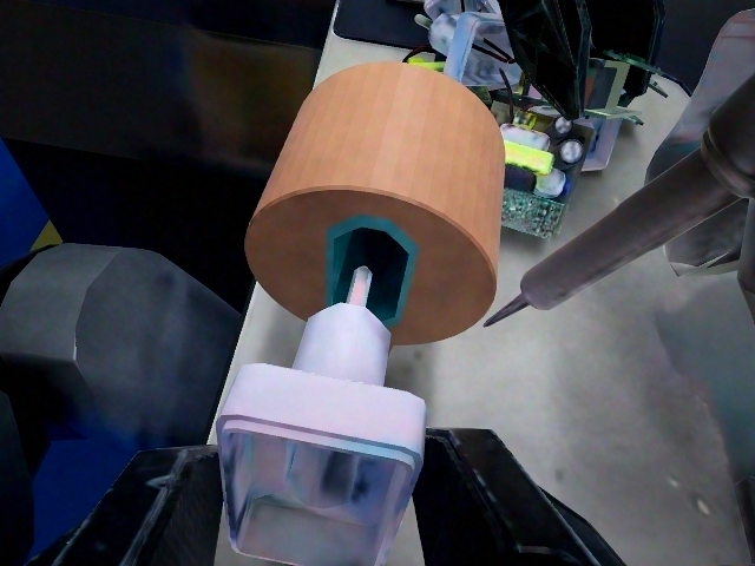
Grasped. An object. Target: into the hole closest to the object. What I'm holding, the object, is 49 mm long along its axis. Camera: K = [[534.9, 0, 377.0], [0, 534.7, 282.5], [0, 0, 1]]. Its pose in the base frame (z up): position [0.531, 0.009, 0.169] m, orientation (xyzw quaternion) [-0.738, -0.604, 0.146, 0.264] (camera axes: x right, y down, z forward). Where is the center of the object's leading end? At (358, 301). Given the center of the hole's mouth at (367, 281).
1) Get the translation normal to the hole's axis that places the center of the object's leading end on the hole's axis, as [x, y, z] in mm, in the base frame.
[0.3, 0.6, 0.4]
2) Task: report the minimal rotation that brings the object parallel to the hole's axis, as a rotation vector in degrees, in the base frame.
[5, 12, -2]
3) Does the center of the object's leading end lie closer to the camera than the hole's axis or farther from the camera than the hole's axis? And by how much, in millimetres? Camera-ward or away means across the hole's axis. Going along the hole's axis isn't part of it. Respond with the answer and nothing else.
Farther, 0.4 mm
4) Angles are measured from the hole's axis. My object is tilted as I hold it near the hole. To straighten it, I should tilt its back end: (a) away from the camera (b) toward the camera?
a
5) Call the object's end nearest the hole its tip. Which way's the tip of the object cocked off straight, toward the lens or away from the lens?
Away
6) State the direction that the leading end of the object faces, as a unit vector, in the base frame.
[-0.90, 0.37, -0.23]
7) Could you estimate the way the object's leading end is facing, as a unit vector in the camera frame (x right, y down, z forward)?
[0.13, -0.65, 0.75]
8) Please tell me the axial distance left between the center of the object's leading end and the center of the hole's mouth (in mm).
5.7 mm
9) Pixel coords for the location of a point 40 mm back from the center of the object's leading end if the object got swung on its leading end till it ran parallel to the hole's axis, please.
(312, 485)
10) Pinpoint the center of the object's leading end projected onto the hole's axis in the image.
(361, 301)
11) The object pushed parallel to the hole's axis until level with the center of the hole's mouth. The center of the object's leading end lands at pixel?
(363, 281)
